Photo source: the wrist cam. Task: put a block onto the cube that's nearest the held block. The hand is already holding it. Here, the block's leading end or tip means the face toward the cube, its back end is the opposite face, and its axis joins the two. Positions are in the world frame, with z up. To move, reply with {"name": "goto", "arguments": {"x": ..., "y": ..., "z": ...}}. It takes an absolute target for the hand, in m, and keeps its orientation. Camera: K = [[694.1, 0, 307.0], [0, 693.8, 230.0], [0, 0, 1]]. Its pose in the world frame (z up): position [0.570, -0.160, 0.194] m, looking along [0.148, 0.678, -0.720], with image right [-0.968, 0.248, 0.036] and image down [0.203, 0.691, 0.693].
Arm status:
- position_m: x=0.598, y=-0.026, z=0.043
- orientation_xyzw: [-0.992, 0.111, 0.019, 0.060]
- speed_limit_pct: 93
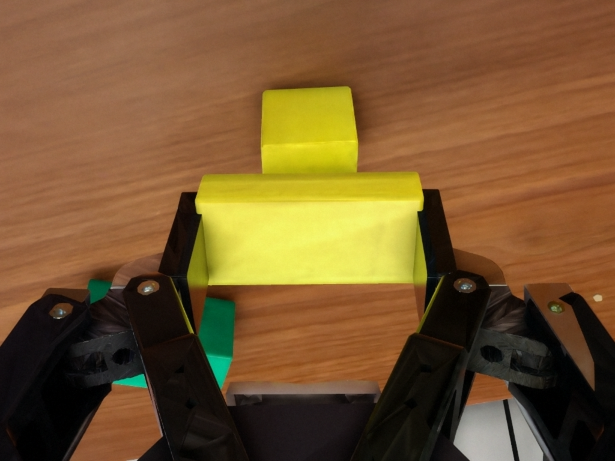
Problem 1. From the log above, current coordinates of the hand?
x=0.598, y=-0.026, z=0.043
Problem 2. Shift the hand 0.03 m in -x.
{"name": "goto", "arguments": {"x": 0.568, "y": -0.026, "z": 0.043}}
